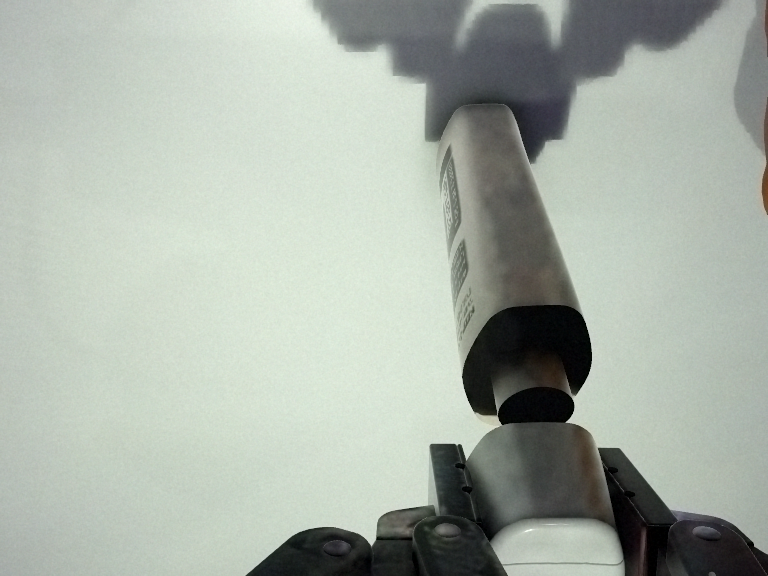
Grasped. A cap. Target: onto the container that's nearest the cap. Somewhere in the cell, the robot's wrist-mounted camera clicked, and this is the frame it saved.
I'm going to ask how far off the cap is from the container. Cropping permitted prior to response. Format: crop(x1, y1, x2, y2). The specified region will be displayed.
crop(330, 246, 660, 576)
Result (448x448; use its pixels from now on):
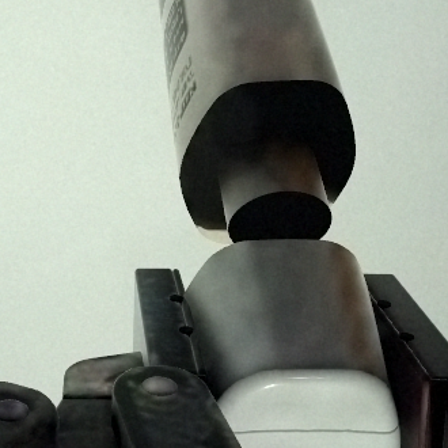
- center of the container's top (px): (279, 225)
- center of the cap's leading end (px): (269, 335)
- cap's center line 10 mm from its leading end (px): (279, 390)
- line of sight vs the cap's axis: 55°
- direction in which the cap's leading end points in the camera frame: [0.00, -0.61, 0.79]
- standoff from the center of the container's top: 20.4 mm
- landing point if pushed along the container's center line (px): (247, 231)
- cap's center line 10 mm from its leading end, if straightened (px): (280, 393)

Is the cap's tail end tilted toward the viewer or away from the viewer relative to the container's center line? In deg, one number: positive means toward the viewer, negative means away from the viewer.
5

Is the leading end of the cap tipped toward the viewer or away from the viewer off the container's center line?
away

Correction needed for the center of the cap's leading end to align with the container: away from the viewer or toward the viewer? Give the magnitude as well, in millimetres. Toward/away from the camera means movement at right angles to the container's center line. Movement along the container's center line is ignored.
0.0 mm
